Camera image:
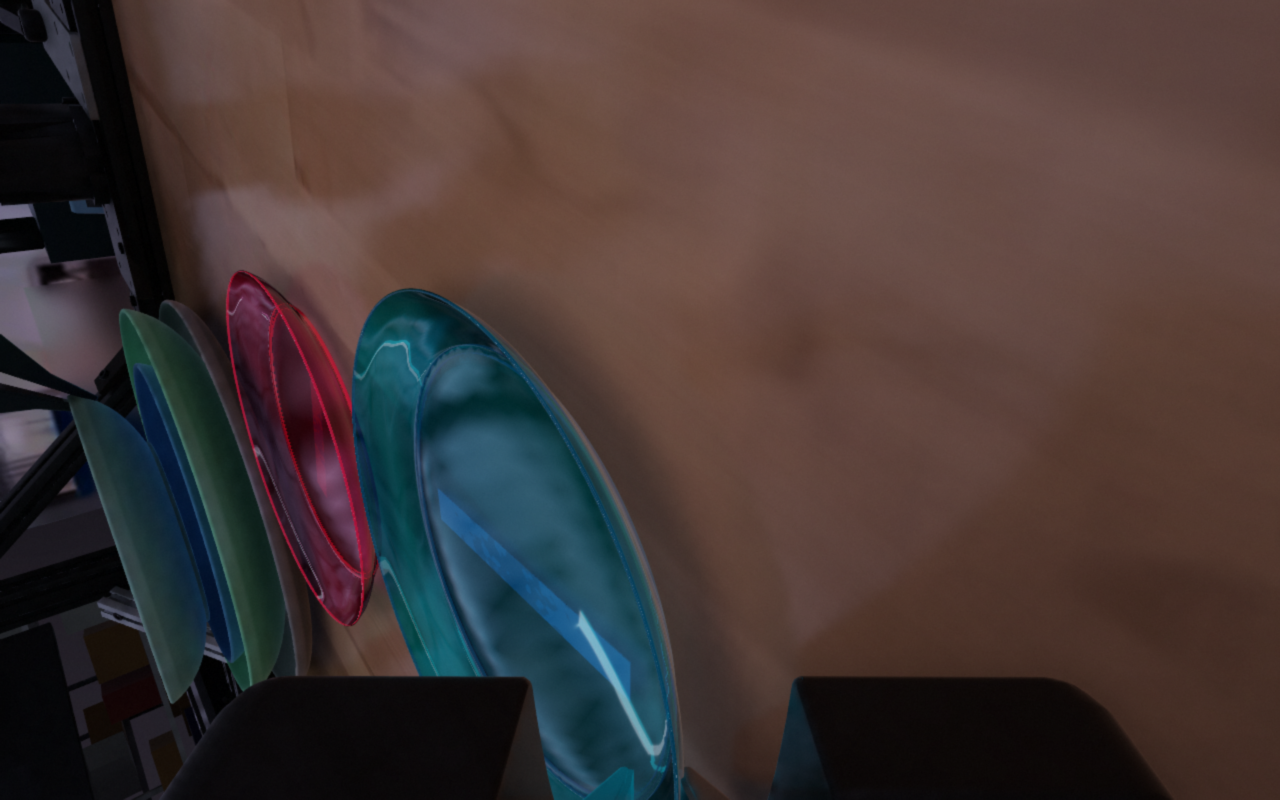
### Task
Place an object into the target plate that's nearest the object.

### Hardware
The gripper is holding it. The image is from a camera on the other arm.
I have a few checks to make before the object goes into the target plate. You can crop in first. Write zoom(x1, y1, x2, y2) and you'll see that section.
zoom(0, 190, 530, 720)
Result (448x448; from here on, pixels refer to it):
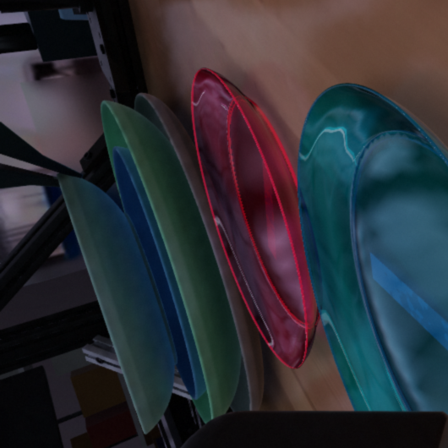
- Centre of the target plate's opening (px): (153, 274)
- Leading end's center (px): (153, 287)
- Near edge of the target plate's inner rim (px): (165, 269)
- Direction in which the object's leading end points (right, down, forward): [0.77, -0.26, 0.58]
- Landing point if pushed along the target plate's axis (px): (157, 286)
